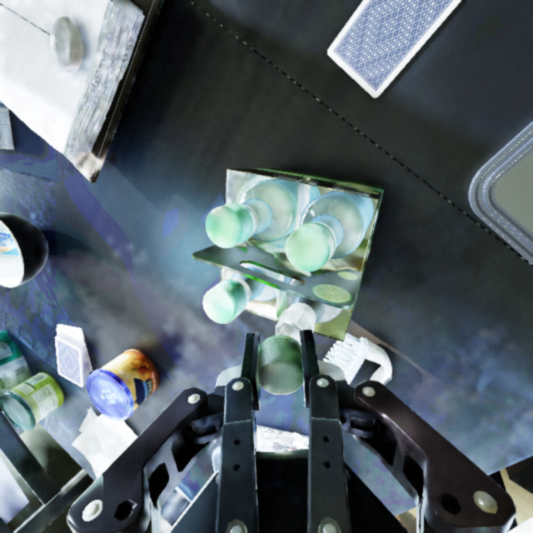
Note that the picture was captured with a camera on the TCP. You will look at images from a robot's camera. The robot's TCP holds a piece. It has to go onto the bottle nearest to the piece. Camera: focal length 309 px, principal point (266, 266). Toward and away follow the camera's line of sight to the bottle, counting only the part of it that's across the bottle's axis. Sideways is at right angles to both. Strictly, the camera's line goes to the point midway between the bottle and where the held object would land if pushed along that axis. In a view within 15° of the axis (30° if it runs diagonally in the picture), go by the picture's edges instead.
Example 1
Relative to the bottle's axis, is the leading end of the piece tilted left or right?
left
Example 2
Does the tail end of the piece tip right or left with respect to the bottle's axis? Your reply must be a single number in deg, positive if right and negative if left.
22
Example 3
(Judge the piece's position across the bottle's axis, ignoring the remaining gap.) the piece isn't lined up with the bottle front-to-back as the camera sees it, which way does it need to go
forward, toward the camera
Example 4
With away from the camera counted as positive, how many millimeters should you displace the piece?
-2.6 mm
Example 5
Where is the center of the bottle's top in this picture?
(290, 334)
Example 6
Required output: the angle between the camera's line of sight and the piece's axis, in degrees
41 degrees
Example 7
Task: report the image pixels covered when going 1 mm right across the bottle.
1.6
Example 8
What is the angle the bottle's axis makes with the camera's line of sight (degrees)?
35 degrees
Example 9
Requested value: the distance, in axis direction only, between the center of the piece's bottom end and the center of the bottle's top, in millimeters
16.0 mm
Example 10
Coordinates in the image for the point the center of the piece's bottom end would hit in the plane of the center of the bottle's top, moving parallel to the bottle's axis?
(289, 338)
